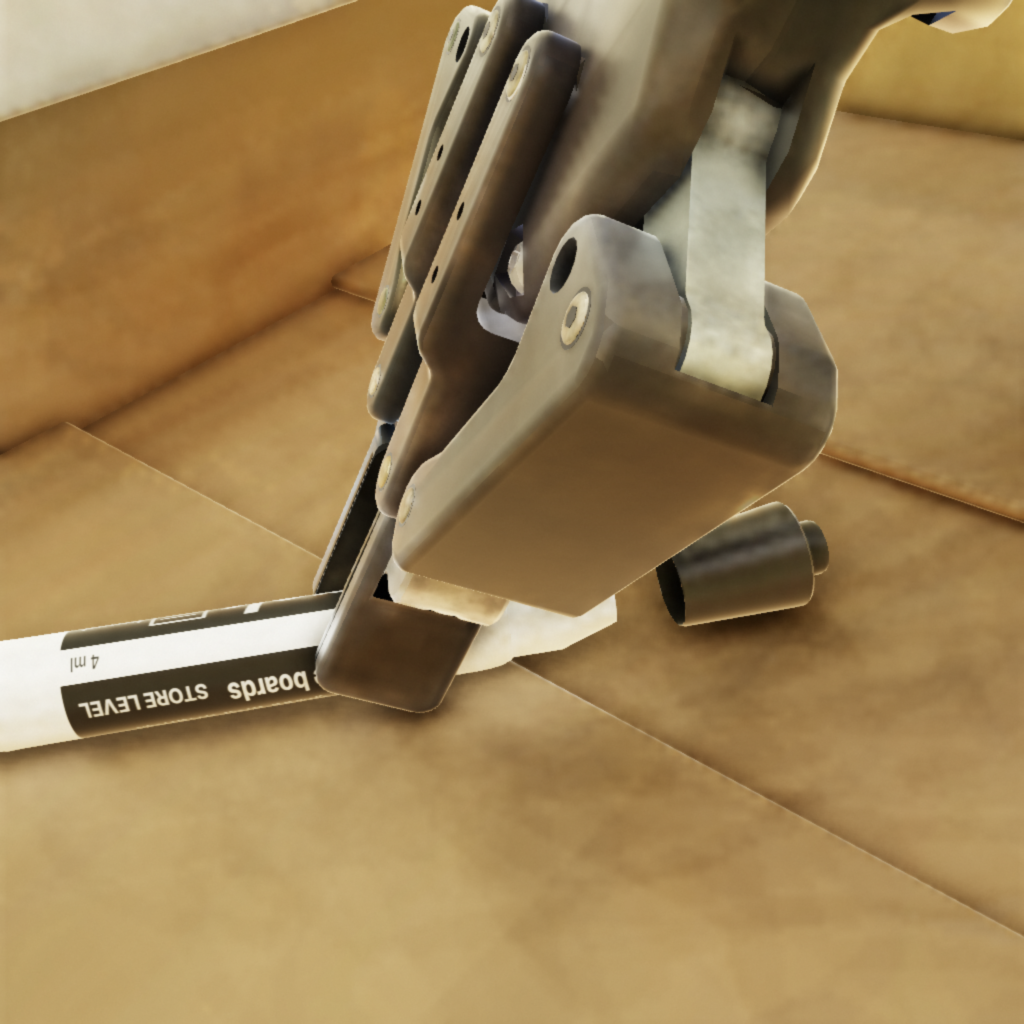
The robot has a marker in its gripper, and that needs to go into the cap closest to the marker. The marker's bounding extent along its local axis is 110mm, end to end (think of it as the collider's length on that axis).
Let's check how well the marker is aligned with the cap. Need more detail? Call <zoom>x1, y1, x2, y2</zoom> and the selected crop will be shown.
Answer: <zoom>440, 420, 760, 740</zoom>
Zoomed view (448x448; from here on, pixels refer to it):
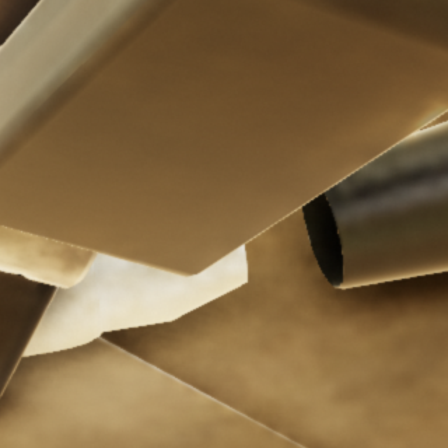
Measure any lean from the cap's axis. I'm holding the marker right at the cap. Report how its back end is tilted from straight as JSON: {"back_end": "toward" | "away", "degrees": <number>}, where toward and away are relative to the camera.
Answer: {"back_end": "away", "degrees": 5}
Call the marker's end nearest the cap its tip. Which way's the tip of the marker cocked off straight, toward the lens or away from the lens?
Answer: Toward
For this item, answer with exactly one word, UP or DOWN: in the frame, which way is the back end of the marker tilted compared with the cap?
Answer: UP
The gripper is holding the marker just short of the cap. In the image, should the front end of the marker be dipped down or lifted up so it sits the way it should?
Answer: up
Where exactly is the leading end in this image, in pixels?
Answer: (241, 250)
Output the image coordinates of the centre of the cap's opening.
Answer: (323, 230)
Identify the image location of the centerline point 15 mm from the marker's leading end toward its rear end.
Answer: (121, 269)
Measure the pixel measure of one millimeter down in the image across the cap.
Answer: 8.0
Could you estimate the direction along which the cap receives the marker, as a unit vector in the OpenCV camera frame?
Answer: [0.96, -0.24, 0.15]
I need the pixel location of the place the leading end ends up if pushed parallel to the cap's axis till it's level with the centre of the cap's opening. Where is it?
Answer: (324, 228)
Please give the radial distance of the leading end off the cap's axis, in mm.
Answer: 0.4 mm
